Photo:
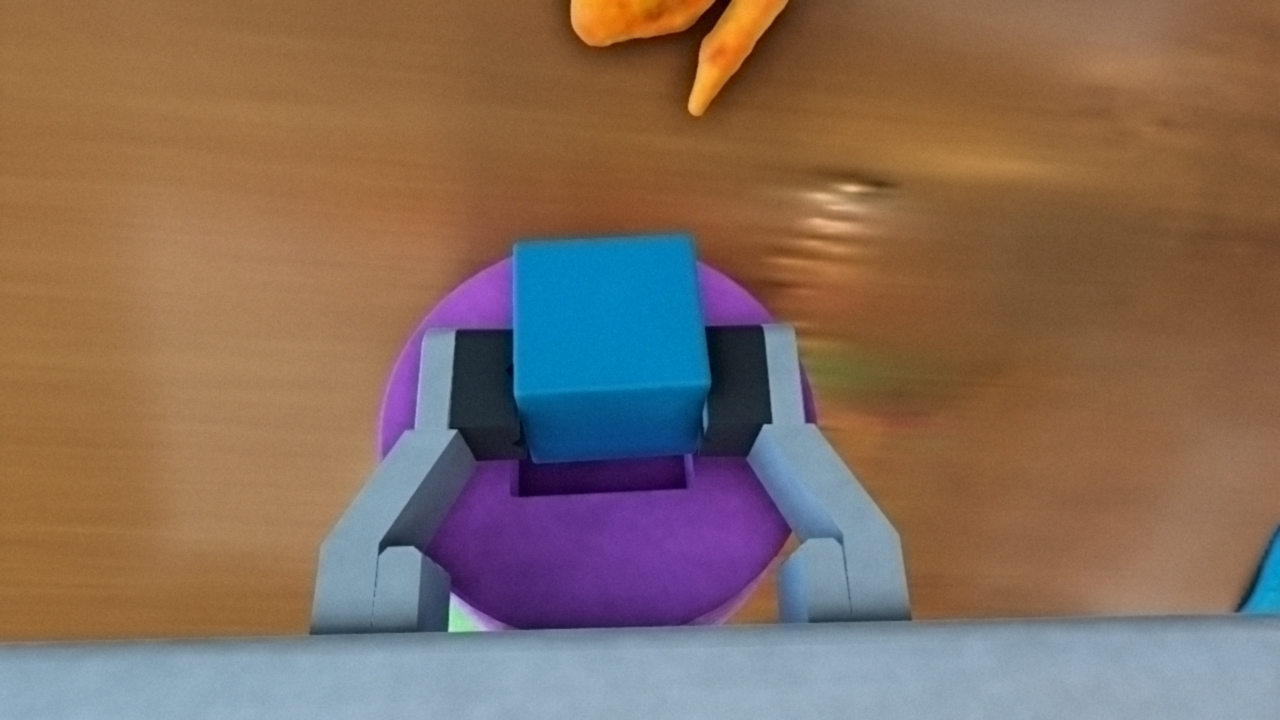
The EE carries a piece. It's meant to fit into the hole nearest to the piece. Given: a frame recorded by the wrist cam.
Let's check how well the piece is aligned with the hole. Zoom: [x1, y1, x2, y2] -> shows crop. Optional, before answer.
[480, 200, 800, 520]
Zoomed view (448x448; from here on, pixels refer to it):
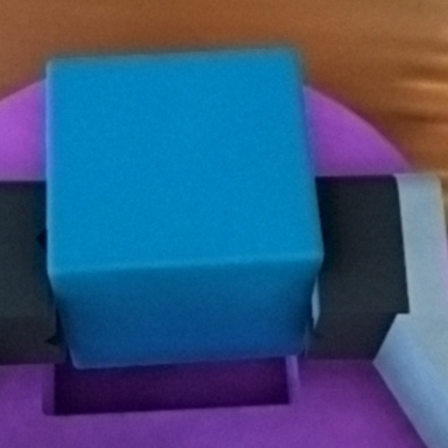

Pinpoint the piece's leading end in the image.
(183, 266)

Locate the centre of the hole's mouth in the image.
(167, 298)

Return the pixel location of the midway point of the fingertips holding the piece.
(183, 186)

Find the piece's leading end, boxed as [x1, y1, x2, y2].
[71, 171, 303, 371]

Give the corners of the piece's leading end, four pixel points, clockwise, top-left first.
(71, 182), (282, 171), (303, 357), (73, 371)

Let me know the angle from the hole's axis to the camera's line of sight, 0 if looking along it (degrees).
25

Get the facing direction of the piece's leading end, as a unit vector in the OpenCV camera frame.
[-0.02, 0.46, 0.89]

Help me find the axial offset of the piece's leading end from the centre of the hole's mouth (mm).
3.3

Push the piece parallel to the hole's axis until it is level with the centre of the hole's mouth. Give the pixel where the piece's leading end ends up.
(183, 278)

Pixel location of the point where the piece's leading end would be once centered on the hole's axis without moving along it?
(167, 287)

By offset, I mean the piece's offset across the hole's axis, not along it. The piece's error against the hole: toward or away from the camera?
Away

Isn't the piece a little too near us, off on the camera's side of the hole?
No

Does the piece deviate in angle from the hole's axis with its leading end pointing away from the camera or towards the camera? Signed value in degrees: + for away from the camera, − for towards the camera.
1
